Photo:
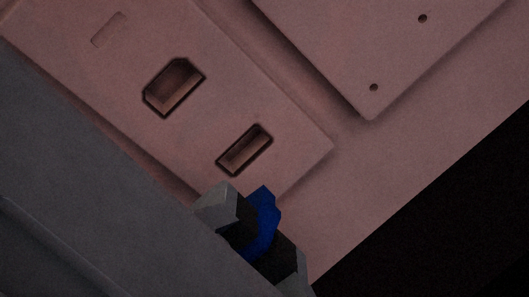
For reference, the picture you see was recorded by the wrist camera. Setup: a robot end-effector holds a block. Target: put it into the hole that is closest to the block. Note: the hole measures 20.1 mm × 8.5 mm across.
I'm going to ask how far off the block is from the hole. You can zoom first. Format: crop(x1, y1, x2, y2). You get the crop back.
crop(190, 100, 370, 280)
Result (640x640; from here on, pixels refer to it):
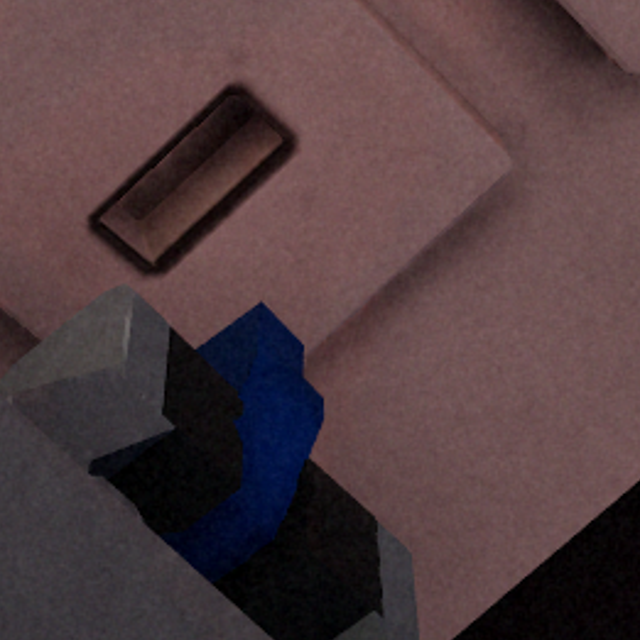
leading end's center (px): (213, 373)
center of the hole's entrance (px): (192, 182)
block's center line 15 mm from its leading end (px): (204, 465)
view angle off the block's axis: 33 degrees
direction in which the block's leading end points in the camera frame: [0.03, -0.46, 0.88]
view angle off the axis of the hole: 28 degrees
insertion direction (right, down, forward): [-0.18, -0.43, 0.88]
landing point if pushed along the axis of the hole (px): (170, 241)
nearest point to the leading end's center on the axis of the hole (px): (237, 308)
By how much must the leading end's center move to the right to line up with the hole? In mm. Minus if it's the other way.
4.2
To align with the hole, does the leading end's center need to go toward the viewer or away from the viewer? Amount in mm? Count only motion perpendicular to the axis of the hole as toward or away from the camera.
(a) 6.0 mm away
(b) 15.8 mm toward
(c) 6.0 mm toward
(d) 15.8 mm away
c
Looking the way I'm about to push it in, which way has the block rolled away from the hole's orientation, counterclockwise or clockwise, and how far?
Clockwise, 2°.
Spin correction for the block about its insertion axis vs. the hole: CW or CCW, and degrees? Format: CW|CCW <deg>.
CCW 2
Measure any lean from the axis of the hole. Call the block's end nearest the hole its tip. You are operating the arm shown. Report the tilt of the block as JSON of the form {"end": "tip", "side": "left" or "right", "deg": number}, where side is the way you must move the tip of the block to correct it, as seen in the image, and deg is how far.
{"end": "tip", "side": "left", "deg": 13}
